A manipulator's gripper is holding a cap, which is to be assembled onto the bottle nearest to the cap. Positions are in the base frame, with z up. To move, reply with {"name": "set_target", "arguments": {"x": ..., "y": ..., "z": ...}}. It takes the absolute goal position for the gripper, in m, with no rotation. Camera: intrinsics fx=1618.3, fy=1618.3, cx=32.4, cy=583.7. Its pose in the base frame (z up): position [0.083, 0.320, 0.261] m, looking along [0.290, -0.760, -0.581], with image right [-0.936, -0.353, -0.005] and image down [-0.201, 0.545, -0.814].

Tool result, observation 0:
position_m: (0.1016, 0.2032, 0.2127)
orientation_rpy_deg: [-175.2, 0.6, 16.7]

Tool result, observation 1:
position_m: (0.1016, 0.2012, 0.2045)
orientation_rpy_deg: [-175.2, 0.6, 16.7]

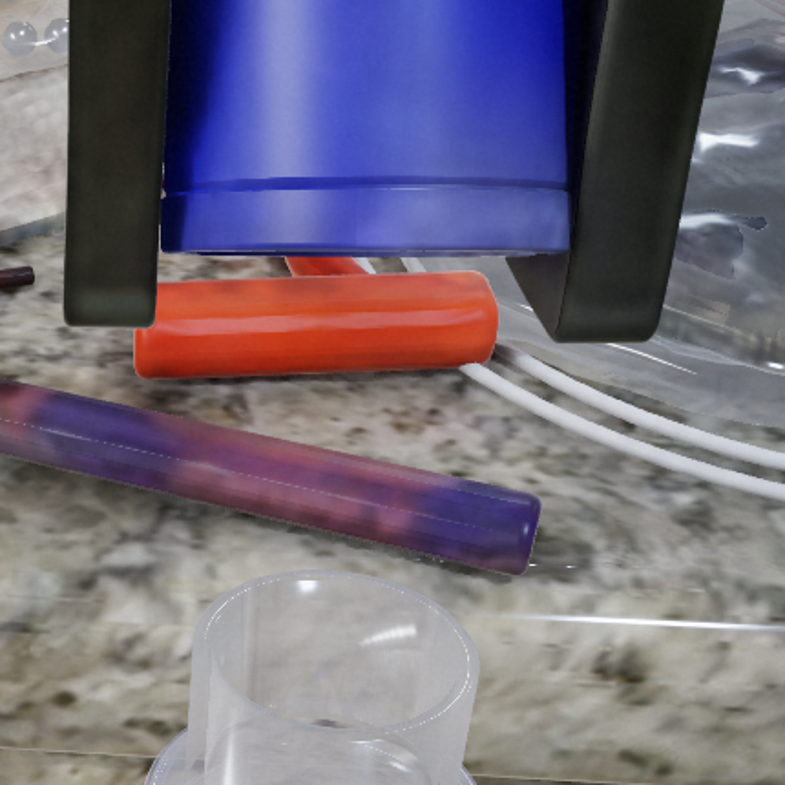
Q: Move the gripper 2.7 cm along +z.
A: {"name": "set_target", "arguments": {"x": 0.1016, "y": 0.2012, "z": 0.2315}}
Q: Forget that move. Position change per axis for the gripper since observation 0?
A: (0.0000, -0.0020, -0.0082)
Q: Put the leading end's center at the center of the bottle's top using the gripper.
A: {"name": "set_target", "arguments": {"x": 0.0998, "y": 0.2012, "z": 0.1669}}
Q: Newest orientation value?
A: [-175.2, 0.6, 16.7]
